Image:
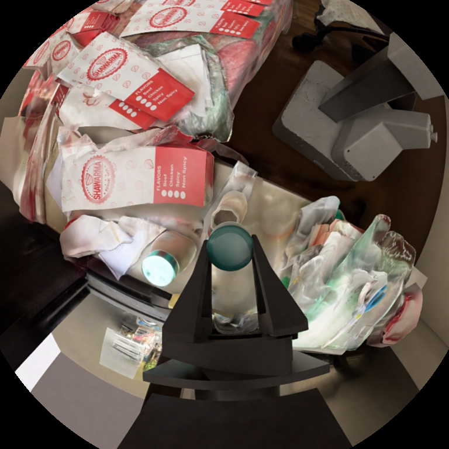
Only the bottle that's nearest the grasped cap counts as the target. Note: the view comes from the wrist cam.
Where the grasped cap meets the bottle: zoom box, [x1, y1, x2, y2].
[170, 170, 270, 270]
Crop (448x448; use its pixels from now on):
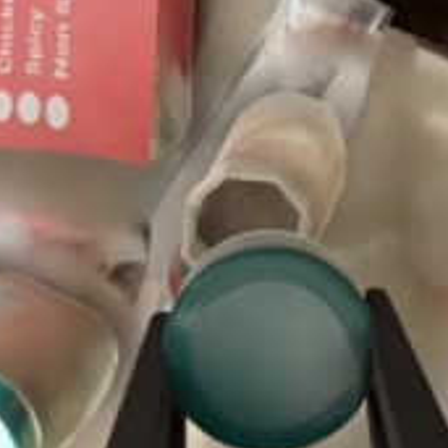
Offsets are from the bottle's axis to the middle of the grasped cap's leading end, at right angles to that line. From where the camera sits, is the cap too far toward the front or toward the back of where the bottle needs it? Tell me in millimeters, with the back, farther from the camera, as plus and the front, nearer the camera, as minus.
+9.0 mm
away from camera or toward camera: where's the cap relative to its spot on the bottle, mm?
away from camera, 9.0 mm
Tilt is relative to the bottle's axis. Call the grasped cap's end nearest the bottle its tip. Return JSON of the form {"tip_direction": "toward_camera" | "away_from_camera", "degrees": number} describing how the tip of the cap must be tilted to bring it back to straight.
{"tip_direction": "toward_camera", "degrees": 6.0}
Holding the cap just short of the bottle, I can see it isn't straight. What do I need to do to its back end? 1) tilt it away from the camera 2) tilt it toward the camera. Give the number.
1
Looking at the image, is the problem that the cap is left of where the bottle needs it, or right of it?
It's right of it.
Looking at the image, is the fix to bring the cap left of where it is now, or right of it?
The fix is to bring it left.
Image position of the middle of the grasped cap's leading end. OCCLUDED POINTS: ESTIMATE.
(268, 323)
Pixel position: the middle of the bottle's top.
(245, 236)
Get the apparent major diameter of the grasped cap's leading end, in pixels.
188 px
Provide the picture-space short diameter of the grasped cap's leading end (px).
180 px
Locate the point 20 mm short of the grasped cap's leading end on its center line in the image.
(270, 354)
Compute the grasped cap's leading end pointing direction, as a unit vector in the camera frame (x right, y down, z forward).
[0.02, -0.16, 0.99]
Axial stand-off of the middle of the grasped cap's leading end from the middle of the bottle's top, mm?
Hard to tell when looking along the axis: probably 23 to 41 mm. A look from the side would help.
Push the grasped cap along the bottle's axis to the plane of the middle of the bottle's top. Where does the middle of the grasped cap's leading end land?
(269, 276)
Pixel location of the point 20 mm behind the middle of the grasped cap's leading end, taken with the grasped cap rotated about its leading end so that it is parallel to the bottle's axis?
(267, 366)
